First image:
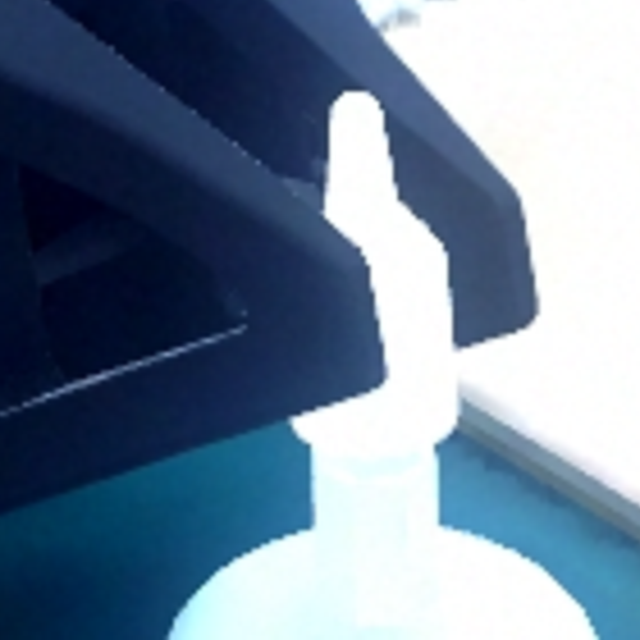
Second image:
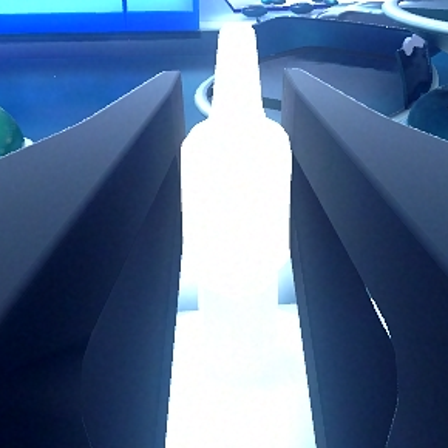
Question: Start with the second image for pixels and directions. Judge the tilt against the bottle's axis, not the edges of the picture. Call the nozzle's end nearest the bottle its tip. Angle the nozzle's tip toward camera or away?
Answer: toward
